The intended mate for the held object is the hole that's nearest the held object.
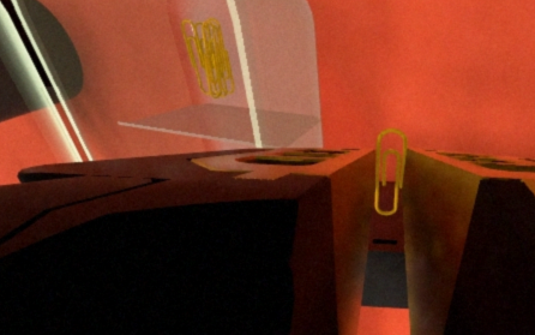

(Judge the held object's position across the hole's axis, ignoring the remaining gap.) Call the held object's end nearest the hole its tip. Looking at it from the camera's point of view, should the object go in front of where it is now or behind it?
front

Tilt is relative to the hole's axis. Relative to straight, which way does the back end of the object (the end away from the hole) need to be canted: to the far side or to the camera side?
Far side

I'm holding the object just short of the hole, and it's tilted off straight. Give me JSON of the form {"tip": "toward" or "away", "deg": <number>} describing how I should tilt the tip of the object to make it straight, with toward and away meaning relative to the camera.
{"tip": "toward", "deg": 10}

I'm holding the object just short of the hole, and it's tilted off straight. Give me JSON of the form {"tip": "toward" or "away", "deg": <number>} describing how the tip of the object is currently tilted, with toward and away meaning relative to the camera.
{"tip": "away", "deg": 10}
